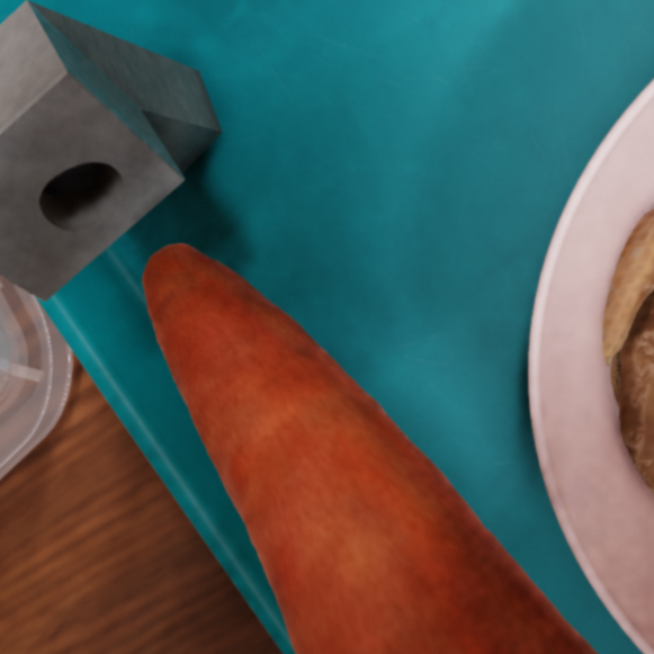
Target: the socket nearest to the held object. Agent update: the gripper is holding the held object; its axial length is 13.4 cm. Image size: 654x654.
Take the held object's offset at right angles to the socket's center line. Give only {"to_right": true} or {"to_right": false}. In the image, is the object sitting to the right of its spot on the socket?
{"to_right": true}
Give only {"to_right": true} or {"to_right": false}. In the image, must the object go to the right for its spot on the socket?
{"to_right": false}
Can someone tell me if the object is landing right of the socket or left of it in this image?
It's landing right of it.
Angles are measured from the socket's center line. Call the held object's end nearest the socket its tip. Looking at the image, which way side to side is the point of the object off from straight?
Left
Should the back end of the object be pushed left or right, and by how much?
Left, 2°
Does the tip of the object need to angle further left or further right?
Further right
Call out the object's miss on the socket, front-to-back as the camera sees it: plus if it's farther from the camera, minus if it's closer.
+1.7 mm
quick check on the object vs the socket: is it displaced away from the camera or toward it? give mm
away from the camera, 1.7 mm
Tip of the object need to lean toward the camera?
Yes
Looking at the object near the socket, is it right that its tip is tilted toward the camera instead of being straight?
No
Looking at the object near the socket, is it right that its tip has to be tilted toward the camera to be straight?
Yes
